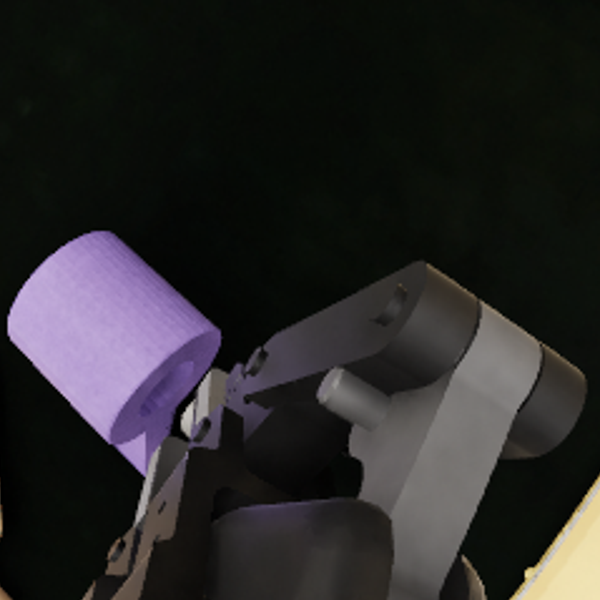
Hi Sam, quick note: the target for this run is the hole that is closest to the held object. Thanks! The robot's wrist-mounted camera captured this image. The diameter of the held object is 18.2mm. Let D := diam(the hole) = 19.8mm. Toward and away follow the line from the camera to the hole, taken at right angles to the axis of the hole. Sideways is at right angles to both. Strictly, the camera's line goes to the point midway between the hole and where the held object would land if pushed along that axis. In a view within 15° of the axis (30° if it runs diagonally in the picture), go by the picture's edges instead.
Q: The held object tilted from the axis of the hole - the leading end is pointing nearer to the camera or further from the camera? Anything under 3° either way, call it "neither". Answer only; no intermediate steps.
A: further
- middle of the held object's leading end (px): (203, 408)
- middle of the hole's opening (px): (166, 389)
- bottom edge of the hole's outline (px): (140, 416)
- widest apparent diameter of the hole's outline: 75 px
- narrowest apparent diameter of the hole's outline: 20 px
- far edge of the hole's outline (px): (173, 395)
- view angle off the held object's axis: 64°
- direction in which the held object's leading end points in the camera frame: [-0.62, -0.56, 0.55]
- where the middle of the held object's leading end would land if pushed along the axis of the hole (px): (170, 377)
